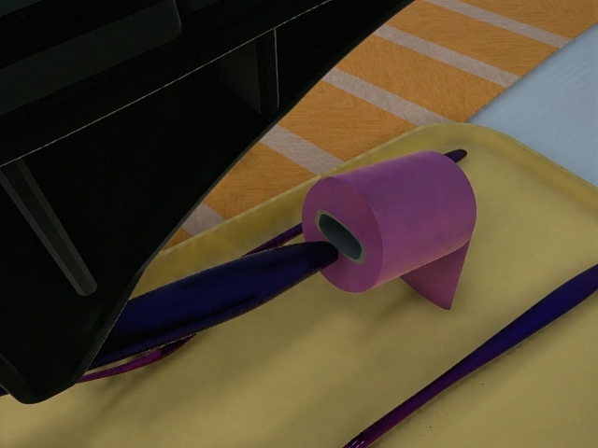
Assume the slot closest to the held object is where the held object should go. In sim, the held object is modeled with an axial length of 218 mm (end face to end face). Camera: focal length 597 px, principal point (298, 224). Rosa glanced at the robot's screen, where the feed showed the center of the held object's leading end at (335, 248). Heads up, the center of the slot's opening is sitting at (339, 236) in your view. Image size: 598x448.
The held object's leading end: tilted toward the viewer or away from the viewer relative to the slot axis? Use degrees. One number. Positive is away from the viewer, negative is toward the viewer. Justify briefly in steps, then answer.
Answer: If it were straight, the held object would be seen about 52° from end-on
It's seen about 55° from end-on
Its back end leans 55 - 52 = 3° away from the viewer, so its leading end points toward the viewer
Answer: -3

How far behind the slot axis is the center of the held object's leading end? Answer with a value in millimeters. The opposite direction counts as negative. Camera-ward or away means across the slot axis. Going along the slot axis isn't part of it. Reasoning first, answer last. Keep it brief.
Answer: Leading end at (335, 248), slot at (339, 236)
Gap along the axis ≈ 0.3 mm
Pushed straight in, it lands at (336, 248)
Its miss has a component of 7.3 px away from the viewer
Scale that way ≈ 2.03 px/mm
Offset = 7.3 / 2.03 = 3.6 mm
Answer: 3.6

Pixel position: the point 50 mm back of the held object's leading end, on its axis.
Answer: (190, 304)

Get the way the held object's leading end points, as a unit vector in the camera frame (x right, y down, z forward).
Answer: [0.80, -0.27, 0.54]

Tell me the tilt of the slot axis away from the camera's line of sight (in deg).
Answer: 51 degrees
